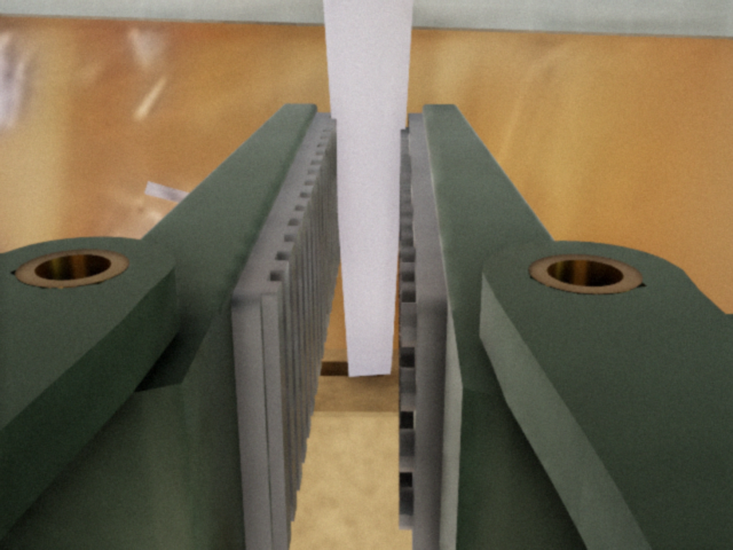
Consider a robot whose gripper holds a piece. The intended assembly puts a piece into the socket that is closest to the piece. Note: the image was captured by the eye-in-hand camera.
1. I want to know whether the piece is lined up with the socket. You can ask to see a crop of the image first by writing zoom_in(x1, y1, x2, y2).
zoom_in(190, 190, 450, 450)
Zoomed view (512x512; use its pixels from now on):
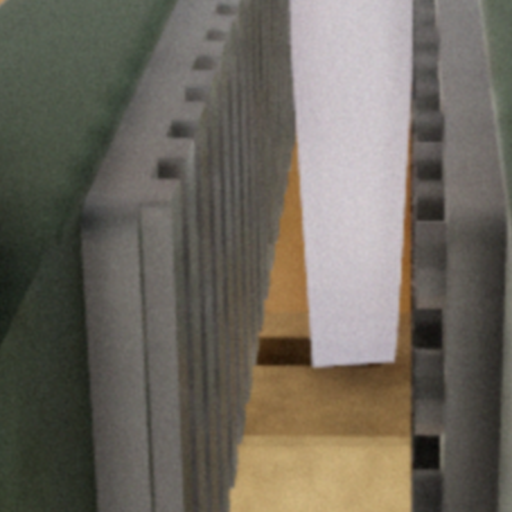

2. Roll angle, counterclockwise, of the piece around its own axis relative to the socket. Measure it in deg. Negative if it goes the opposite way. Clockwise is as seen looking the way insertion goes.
-1

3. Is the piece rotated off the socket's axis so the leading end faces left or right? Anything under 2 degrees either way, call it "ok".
ok

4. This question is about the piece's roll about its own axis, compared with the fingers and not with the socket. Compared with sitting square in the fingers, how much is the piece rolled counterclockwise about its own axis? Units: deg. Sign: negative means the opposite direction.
-1

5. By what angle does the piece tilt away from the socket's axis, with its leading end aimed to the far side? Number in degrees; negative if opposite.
+4

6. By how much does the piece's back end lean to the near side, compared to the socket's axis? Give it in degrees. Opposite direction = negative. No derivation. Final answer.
+4

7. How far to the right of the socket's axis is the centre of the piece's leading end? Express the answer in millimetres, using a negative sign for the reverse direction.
+3.0

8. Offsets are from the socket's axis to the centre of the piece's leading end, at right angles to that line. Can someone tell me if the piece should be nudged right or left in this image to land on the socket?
It should be nudged left.

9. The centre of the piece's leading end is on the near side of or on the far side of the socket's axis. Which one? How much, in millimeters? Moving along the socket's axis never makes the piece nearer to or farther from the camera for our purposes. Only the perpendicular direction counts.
2.2 mm to the near side

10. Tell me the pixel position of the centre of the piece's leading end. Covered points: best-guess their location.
x=354, y=356

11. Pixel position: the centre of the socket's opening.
x=316, y=351

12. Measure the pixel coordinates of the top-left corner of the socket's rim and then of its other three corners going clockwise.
x=253, y=337, x=384, y=337, x=382, y=366, x=246, y=366

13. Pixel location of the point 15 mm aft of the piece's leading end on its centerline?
x=352, y=174

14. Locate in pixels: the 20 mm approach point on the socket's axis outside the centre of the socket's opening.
x=311, y=103

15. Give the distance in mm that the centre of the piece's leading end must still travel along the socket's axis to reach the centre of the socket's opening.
0.5 mm

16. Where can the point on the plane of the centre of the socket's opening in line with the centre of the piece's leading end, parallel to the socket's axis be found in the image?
x=354, y=362

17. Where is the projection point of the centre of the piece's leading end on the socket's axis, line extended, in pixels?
x=316, y=346
